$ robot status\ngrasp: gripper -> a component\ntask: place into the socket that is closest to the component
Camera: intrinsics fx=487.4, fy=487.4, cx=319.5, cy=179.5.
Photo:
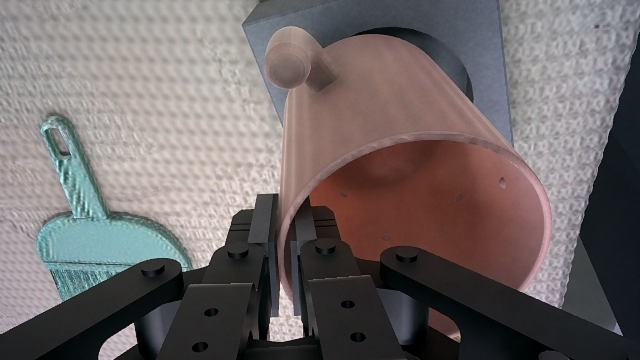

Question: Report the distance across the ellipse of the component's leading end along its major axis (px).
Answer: 165 px

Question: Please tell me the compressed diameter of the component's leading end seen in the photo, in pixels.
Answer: 147 px

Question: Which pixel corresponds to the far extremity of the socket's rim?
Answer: (382, 175)

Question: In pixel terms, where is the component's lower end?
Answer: (366, 115)

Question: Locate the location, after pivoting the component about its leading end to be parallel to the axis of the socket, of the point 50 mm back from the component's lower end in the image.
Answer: (359, 180)

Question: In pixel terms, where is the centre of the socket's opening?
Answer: (388, 108)

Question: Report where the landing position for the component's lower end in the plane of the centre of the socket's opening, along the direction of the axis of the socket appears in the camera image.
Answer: (367, 106)

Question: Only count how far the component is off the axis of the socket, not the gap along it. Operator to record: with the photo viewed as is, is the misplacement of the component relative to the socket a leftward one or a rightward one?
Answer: Leftward

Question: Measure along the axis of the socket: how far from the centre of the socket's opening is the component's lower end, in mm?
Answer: 9 mm

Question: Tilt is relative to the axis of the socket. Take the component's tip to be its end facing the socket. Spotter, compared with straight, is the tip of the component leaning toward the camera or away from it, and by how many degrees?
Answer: Away from the camera, 4°

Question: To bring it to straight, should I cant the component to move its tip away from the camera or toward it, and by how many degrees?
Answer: Tip toward the camera, 4°

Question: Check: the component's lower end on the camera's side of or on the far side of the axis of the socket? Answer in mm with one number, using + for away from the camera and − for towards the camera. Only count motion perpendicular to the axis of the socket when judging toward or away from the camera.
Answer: -1

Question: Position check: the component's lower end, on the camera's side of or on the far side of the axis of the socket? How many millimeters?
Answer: camera's side, 1 mm

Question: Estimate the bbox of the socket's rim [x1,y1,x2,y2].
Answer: [306, 27, 473, 175]

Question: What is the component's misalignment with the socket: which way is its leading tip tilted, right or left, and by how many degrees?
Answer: Left, 11 degrees

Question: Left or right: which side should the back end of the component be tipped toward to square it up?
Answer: Left

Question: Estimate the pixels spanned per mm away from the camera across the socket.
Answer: 1.9

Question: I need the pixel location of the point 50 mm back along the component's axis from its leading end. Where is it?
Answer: (385, 172)
